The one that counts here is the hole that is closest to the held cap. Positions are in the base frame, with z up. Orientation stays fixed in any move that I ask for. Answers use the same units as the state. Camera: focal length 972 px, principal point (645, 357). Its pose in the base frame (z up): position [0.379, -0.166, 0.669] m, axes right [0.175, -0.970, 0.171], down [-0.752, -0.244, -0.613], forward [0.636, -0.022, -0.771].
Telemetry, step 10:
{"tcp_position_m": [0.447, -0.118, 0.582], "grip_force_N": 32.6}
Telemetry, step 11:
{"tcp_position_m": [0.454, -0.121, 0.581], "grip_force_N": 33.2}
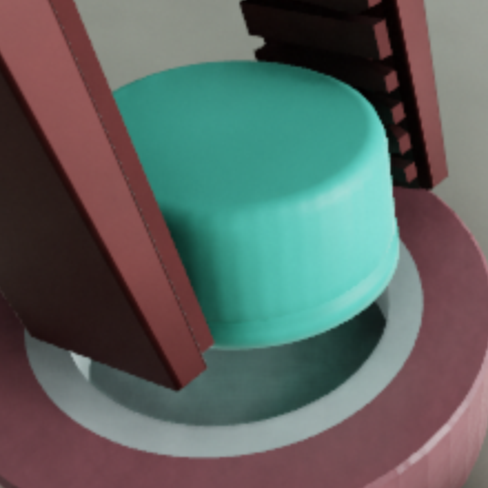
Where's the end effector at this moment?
[0.454, -0.121, 0.581]
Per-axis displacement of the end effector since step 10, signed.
[0.007, -0.003, -0.001]
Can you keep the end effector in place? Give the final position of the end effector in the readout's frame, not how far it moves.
[0.454, -0.121, 0.581]
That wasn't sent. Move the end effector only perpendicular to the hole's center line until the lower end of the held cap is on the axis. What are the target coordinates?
[0.450, -0.120, 0.581]
